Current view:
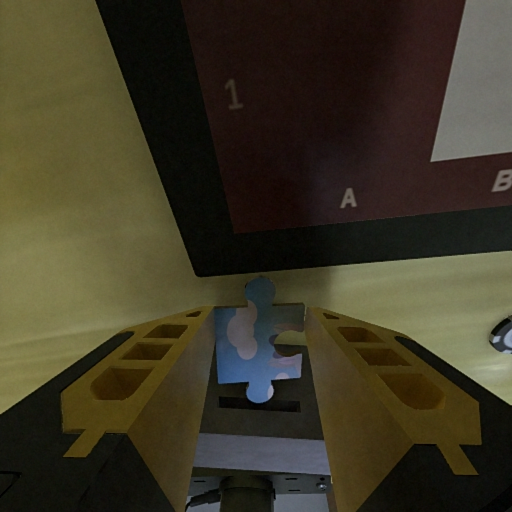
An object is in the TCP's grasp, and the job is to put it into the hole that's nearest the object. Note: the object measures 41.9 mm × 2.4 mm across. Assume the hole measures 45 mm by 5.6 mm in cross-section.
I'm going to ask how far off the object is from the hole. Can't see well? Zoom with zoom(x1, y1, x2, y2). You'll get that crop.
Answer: zoom(150, 220, 370, 440)
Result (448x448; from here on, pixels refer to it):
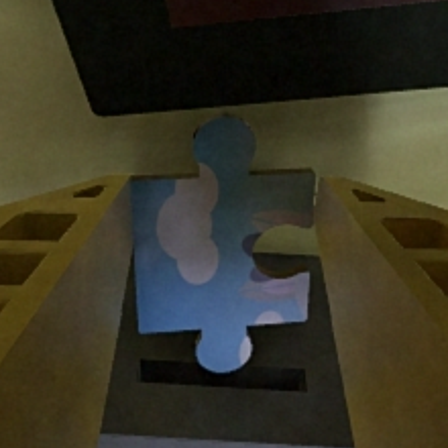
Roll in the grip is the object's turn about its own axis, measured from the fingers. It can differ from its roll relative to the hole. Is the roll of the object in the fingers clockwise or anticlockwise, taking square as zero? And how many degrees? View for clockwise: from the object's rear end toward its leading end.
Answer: anticlockwise, 5 degrees
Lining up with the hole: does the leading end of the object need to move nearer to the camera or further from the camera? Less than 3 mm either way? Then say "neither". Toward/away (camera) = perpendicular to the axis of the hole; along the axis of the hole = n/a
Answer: neither
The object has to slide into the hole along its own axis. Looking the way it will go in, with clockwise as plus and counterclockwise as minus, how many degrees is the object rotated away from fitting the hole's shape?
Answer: -6°
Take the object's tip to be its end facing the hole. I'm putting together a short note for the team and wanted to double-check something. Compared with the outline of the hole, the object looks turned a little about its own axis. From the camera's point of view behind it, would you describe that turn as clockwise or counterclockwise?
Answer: Counterclockwise
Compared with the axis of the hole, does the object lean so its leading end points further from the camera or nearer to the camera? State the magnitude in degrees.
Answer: nearer, 13 degrees
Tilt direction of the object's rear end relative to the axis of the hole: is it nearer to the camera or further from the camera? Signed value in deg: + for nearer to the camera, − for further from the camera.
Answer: -13
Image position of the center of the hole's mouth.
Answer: (221, 375)
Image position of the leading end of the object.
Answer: (223, 367)
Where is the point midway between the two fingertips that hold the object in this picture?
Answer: (224, 192)
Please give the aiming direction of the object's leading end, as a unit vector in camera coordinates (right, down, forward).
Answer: [0.00, 0.97, 0.26]
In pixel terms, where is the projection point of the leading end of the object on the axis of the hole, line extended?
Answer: (222, 365)
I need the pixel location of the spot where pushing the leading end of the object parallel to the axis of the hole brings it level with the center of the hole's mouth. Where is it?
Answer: (222, 377)
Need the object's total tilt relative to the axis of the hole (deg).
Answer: 14 degrees
